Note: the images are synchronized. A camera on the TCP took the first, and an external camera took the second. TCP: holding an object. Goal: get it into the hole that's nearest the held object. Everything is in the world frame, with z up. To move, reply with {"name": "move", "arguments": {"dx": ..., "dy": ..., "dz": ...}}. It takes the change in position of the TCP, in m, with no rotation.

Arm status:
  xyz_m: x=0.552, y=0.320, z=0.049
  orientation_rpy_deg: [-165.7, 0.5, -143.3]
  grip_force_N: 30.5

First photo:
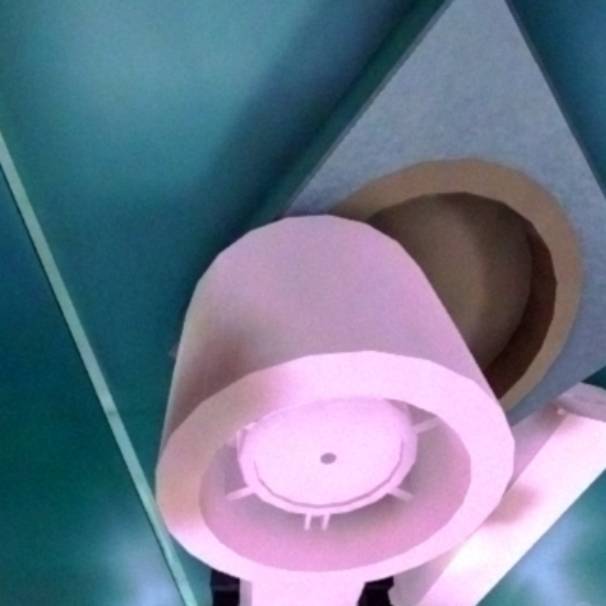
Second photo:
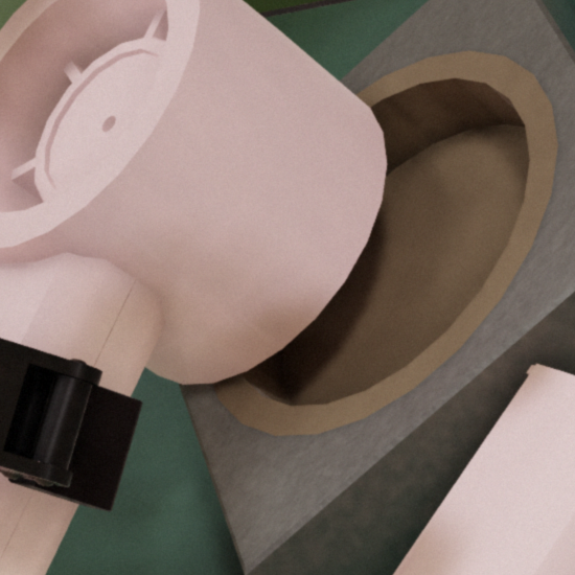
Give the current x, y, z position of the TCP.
x=0.552, y=0.320, z=0.049
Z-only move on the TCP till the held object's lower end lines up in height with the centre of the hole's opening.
{"name": "move", "arguments": {"dx": 0.000, "dy": 0.000, "dz": -0.003}}
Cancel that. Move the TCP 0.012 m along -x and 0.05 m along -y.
{"name": "move", "arguments": {"dx": -0.012, "dy": -0.050, "dz": 0.000}}
